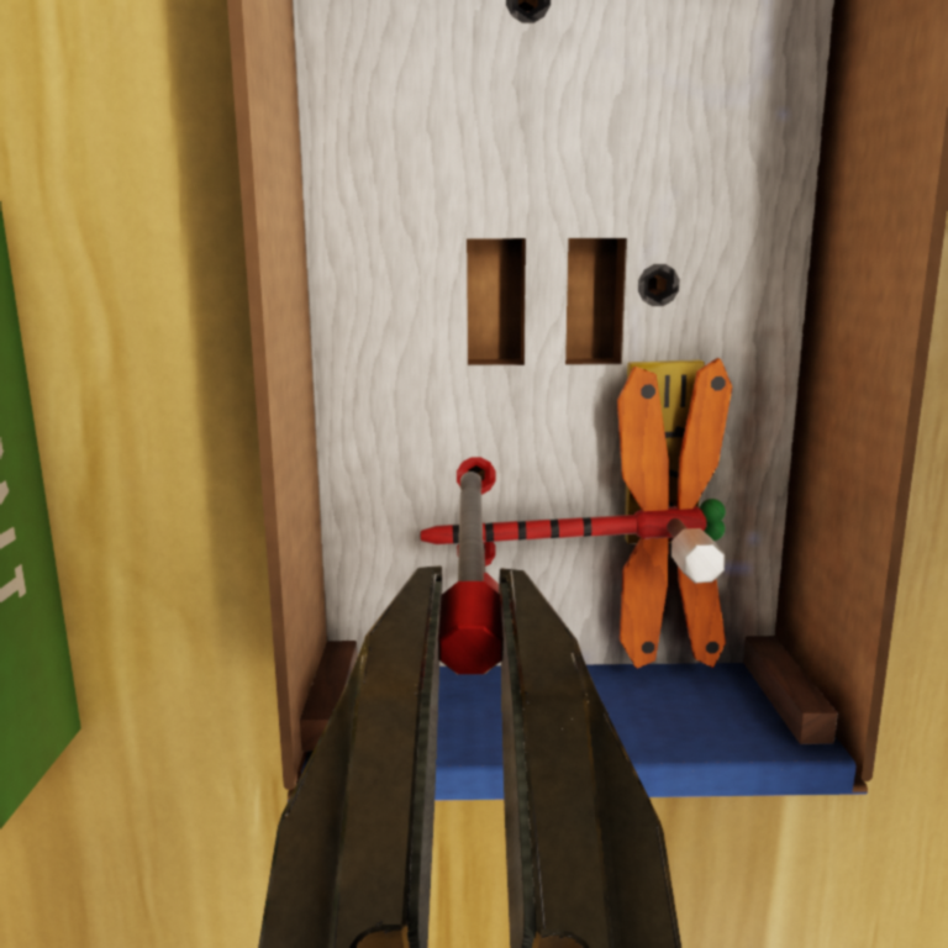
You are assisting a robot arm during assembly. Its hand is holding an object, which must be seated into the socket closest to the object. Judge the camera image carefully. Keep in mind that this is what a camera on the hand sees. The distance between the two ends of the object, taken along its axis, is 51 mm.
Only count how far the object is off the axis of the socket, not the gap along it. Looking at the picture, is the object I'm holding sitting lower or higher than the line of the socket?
higher
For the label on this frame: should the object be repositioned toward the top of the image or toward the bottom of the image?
Bottom
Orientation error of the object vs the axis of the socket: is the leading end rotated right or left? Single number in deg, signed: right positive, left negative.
1
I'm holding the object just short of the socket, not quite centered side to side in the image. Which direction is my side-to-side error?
Leftward.
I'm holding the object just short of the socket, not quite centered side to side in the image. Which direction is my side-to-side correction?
Rightward.
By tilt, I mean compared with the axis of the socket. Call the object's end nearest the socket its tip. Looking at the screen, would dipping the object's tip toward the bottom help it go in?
Yes
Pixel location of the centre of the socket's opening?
(476, 476)
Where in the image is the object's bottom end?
(470, 474)
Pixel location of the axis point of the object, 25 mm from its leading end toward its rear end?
(470, 547)
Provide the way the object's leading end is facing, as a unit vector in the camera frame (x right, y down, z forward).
[0.00, -0.48, 0.88]
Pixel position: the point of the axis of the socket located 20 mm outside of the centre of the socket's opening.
(477, 498)
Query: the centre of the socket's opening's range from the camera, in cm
21.2 cm
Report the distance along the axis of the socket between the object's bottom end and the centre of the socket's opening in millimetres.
Unclear from nearly end-on: about 42 to 65 mm. A side view would settle it.
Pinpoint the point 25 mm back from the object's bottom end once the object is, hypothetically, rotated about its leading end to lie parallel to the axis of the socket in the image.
(472, 513)
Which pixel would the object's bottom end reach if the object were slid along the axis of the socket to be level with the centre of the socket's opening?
(468, 422)
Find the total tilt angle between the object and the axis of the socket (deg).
14
